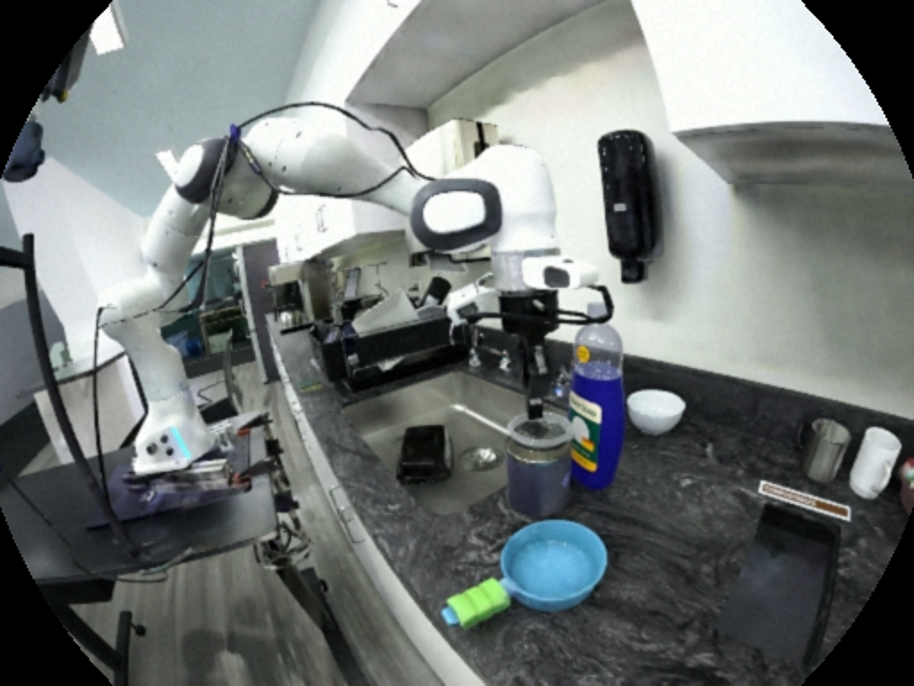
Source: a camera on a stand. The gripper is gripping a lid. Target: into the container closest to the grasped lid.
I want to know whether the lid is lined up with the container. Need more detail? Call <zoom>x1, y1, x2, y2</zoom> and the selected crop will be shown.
<zoom>440, 340, 620, 520</zoom>
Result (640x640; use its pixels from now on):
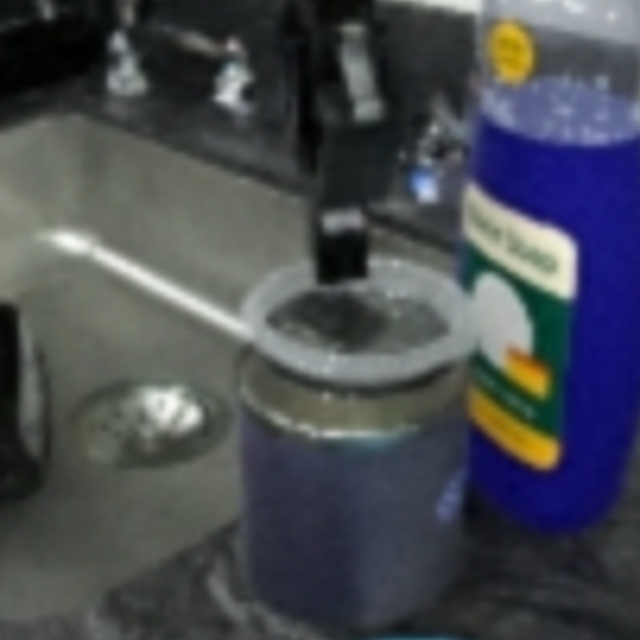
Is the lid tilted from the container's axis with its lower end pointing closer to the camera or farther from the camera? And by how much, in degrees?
2° closer
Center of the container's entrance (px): [354, 364]
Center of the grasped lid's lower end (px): [358, 348]
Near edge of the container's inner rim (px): [353, 429]
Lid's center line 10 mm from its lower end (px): [359, 325]
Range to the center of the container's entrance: 45.3 cm
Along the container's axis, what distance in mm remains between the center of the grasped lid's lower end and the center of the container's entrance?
Unclear from this far: about 0 to 16 mm. A closer look would settle it.
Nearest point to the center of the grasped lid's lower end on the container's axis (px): [354, 357]
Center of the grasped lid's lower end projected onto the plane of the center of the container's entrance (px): [358, 355]
